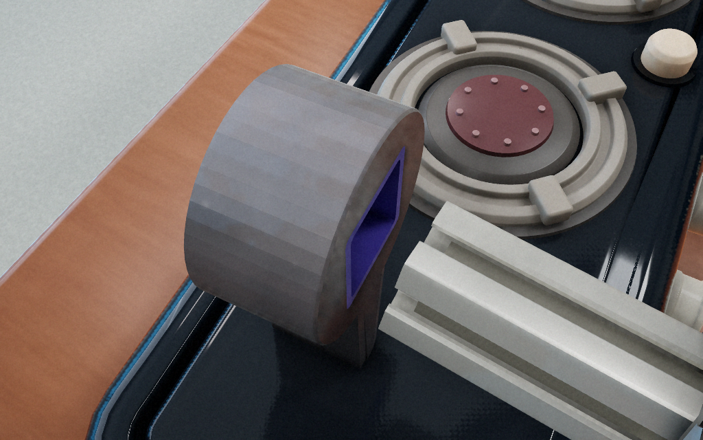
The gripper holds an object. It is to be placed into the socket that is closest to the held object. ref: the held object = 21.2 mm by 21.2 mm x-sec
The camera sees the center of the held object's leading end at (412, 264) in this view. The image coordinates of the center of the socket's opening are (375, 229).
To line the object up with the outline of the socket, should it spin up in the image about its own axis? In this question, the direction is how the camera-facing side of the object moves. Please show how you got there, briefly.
Across its leading end, its midline runs from (389, 299) to (433, 233)
Matched to the socket, that would run from (387, 306) to (436, 226)
So it's rolled about 14° up in the image
Final answer: no
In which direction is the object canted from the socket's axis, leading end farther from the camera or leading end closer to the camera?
closer
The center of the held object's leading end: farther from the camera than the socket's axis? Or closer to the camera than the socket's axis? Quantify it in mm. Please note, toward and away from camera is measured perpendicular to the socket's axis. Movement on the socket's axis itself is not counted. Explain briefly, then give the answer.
Leading end at (412, 264), socket at (375, 229)
Gap along the axis ≈ 10.2 mm
Pushed straight in, it lands at (366, 245)
Its miss has a component of 2.1 px closer to the camera
Scale that way ≈ 1.08 px/mm
Offset = 2.1 / 1.08 = 1.9 mm
Final answer: 1.9 mm closer
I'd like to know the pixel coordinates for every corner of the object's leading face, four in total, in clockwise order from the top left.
(448, 198), (419, 265), (376, 331), (403, 263)
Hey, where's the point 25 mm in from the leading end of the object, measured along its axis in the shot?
(527, 327)
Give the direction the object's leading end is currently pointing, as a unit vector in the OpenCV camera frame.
[-0.86, -0.47, 0.20]
